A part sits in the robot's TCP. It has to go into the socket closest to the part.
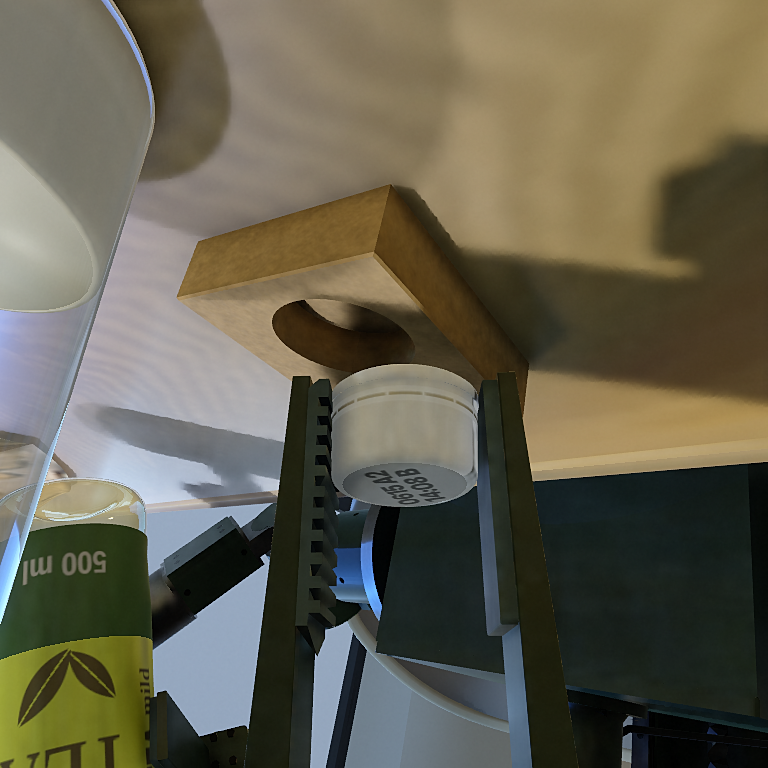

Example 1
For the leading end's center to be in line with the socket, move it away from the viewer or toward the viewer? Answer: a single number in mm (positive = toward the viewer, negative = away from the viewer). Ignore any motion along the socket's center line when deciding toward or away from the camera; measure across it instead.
-2.1
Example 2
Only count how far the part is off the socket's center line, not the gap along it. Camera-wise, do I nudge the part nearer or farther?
farther
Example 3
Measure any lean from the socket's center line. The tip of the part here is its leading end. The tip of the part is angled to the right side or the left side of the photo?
It is angled to the left side.
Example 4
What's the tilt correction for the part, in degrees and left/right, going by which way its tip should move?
10° right
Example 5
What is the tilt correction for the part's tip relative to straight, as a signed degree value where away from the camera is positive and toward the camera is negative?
-6°
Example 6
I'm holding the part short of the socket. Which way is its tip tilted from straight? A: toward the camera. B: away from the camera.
B
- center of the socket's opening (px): [343, 340]
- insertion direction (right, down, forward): [0.19, -0.89, 0.41]
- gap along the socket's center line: 11.9 mm
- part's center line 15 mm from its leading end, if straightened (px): [390, 465]
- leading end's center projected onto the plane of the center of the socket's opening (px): [413, 351]
